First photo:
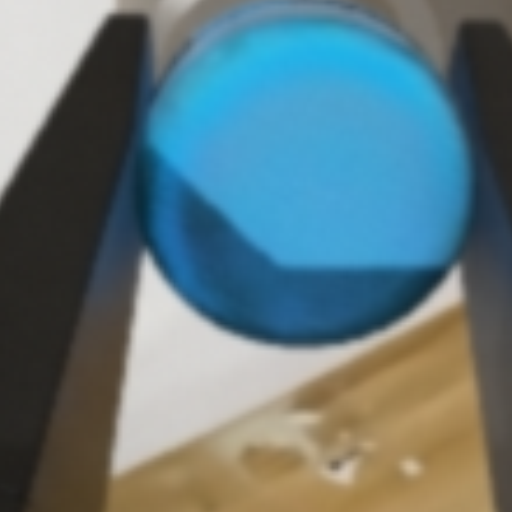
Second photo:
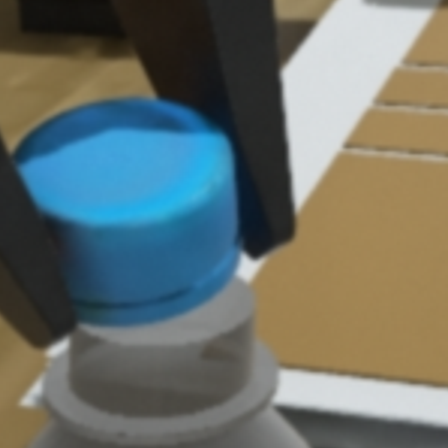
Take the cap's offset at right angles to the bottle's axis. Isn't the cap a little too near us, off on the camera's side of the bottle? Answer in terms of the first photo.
No
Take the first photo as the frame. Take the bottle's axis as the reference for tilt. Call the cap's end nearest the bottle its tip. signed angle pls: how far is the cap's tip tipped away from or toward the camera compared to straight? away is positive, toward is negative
+11°
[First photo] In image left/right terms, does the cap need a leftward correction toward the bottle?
Yes
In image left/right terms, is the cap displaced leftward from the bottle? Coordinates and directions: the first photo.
No
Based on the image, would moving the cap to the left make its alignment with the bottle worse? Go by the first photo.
No
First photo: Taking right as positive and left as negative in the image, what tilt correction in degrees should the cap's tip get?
5°
